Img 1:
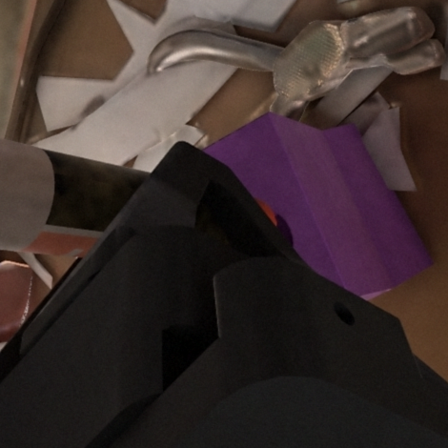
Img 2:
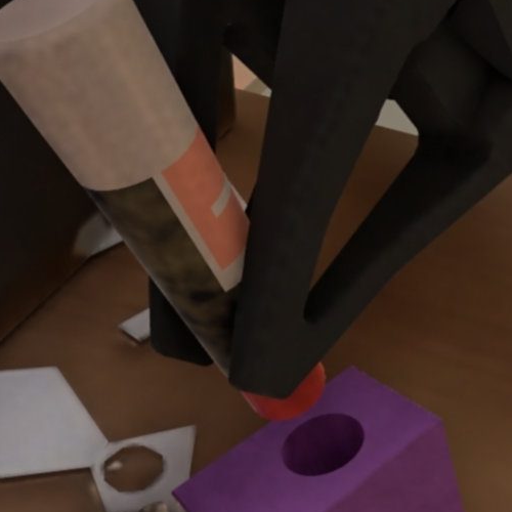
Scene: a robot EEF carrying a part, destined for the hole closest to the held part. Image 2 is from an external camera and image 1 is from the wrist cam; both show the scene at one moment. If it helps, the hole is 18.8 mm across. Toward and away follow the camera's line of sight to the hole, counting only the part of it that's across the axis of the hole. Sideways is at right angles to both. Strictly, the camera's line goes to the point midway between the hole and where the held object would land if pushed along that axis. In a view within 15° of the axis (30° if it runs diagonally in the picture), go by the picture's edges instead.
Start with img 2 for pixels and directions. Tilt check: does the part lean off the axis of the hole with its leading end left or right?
Right
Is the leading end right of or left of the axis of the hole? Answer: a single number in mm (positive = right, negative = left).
-2.4
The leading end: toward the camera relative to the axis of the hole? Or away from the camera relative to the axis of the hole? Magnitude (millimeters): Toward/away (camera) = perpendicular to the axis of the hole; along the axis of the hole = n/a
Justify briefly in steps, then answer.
Img 2: leading end at (289, 388), hole at (322, 443)
Img 1: leading end at (251, 233), hole at (259, 244)
Let g be the gap along the axis, d the offset away from img 2's camera, and s the offset to the right in img 2
s ≈ -2.4 mm
In img 2 it looks 13.4 mm out along the axis: 0.75 g + 0.66 d + 0.01 s = 13.4
In img 1 it looks 1.8 mm out along the axis: 0.42 g - 0.91 d - 0.04 s = 1.8
Solving: g = 13.9 mm, d = 4.5 mm
Answer: Away, 4.5 mm
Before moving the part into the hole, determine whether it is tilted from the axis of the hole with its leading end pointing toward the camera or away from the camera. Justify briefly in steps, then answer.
If it were straight, the part would be seen about 54° from end-on
It's seen about 40° from end-on
Its back end leans 54 - 40 = 14° toward the camera, so its leading end points away from the camera
Answer: Away
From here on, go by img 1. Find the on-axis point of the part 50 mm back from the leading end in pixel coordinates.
(78, 206)
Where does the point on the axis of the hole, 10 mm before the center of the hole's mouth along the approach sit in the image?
(241, 245)
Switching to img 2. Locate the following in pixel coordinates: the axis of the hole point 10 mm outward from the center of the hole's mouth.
(309, 409)
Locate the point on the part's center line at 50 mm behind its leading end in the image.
(176, 211)
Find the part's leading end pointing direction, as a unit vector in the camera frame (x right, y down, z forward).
[0.23, 0.61, 0.76]
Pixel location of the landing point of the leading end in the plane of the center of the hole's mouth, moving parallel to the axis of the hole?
(307, 434)
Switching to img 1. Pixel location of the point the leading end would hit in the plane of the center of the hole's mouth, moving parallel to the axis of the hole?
(274, 233)
